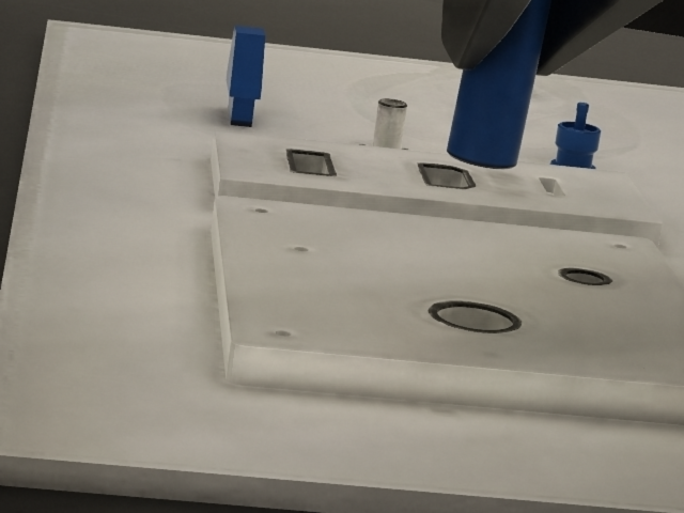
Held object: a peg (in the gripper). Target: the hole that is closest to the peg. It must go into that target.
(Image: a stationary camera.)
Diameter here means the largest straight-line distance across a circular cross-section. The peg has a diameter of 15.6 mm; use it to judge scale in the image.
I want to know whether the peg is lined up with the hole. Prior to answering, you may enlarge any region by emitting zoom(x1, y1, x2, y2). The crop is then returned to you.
zoom(270, 0, 660, 390)
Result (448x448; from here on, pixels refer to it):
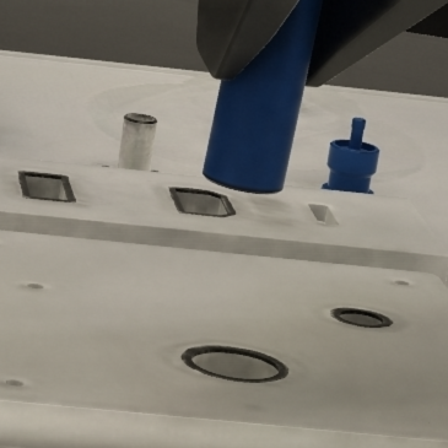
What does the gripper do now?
Tilt the peg's back end 3 deg left, pivoting on its lower end. Move the peg 3.8 mm right and 4.7 mm to the near side. Then slide it straight in.
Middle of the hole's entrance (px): (235, 363)
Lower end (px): (242, 183)
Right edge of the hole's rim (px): (279, 370)
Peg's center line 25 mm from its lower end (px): (268, 54)
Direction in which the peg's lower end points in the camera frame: [-0.18, 0.95, 0.27]
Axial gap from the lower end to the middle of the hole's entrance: 34.2 mm
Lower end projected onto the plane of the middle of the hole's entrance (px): (216, 353)
